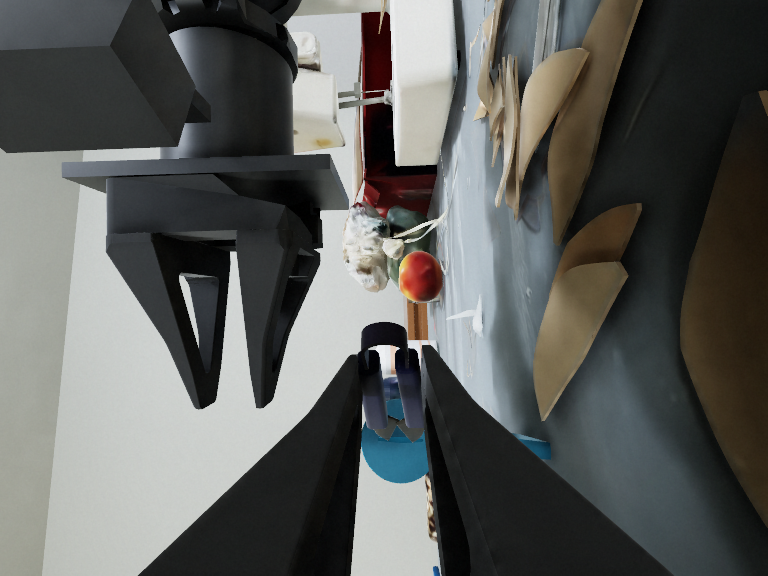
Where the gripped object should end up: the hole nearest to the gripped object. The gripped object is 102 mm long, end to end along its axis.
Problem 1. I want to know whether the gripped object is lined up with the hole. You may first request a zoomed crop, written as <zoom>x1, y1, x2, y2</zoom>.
<zoom>260, 316, 520, 576</zoom>
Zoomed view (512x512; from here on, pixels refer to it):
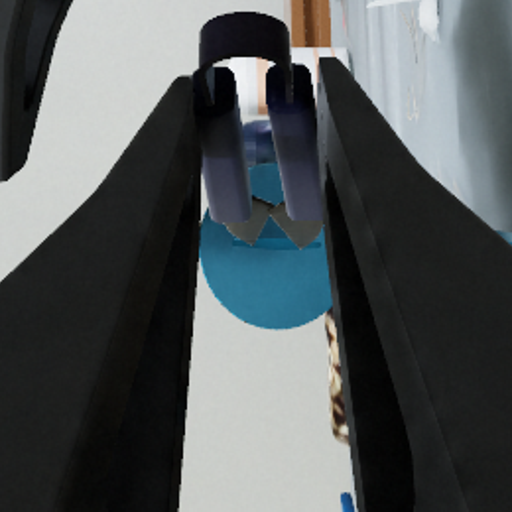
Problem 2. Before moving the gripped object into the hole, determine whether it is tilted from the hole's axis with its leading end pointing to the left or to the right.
Right
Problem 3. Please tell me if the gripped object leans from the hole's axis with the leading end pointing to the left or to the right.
Right
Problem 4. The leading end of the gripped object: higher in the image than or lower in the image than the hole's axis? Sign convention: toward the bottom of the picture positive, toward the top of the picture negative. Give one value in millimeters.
-1
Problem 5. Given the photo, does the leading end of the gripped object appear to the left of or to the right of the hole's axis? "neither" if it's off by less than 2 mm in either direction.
neither
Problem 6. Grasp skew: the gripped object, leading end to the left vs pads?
No
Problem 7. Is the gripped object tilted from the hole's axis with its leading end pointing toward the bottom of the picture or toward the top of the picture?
Down
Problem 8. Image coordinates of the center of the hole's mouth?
[276, 244]
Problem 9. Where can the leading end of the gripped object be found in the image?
[276, 247]
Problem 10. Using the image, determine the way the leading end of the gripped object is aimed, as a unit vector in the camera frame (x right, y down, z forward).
[0.08, 0.60, 0.80]
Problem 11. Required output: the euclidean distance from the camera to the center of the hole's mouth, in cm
20.5 cm
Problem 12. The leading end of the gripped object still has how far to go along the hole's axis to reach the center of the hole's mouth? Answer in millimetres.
Hard to tell from nearly end-on: probably 12 to 33 mm. A side view would help.
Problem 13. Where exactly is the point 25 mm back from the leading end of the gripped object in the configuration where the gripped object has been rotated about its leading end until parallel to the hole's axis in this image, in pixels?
[279, 260]
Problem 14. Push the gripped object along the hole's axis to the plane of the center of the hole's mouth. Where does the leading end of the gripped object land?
[275, 241]
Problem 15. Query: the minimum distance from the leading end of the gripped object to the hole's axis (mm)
1
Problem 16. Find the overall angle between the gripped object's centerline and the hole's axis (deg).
20
